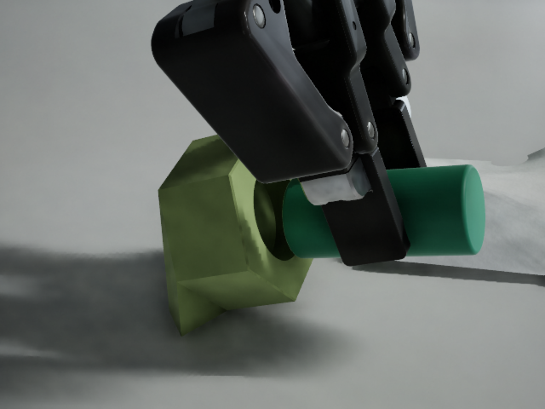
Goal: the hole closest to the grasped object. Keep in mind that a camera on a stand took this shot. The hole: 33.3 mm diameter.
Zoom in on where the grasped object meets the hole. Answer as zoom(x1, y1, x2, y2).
zoom(180, 50, 520, 390)
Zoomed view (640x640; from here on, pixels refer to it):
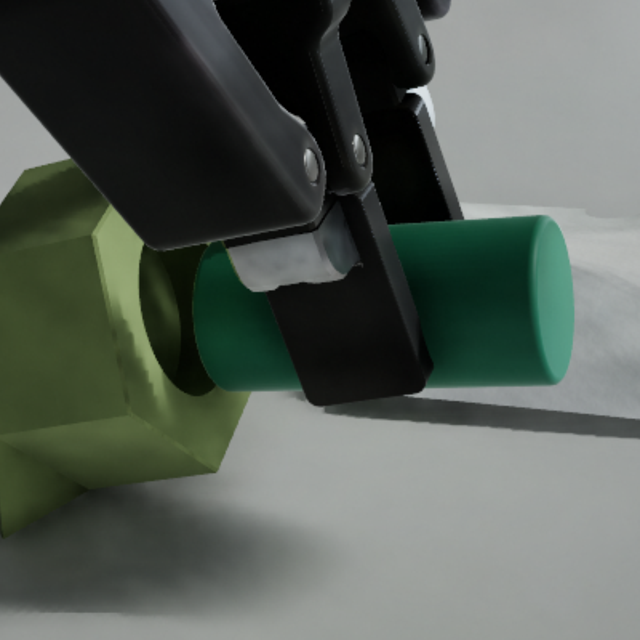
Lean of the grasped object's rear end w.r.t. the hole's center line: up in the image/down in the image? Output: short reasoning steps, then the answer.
Leading end at (223,313)
50 mm back along its center line: (490,302)
If it were straight, that would be at (482,267)
The difference has a component of 36.1 px down in the image
At about 5.89 px/mm, that's 36.1 / 5.89 = 6.1 mm
Its rear end leans asin(6.1 / 50) = 7° that way, so its leading end points up in the image
Answer: down
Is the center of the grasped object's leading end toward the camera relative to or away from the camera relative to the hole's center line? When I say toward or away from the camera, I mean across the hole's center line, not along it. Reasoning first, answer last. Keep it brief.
Leading end at (223,313), hole at (185,305)
Gap along the axis ≈ 4.8 mm
Pushed straight in, it lands at (201,317)
Its miss has a component of 12.8 px away from the camera
Scale that way ≈ 2.55 px/mm
Offset = 12.8 / 2.55 = 5.0 mm
Answer: away
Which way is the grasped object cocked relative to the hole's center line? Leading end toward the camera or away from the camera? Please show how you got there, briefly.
If it were straight, the grasped object would be seen about 63° from end-on
It's seen about 66° from end-on
Its rear end leans 66 - 63 = 3° away from the camera, so its leading end points toward the camera
Answer: toward
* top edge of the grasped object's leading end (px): (218,235)
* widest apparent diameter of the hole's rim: 182 px
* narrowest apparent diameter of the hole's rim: 86 px
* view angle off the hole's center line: 62°
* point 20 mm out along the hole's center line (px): (283,287)
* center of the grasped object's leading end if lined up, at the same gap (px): (208,301)
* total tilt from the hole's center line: 7°
